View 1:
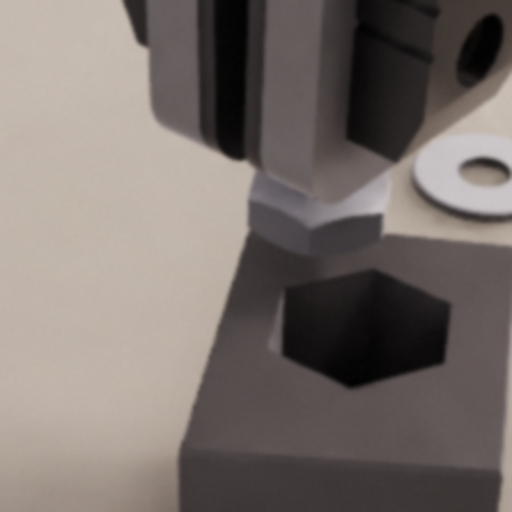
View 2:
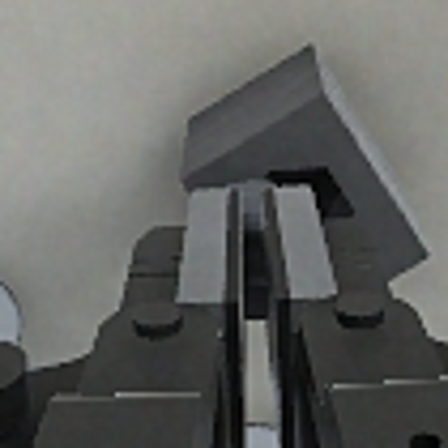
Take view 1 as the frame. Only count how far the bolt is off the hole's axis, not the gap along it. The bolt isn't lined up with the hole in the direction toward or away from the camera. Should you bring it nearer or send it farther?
Nearer
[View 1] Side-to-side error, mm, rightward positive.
-4.3 mm
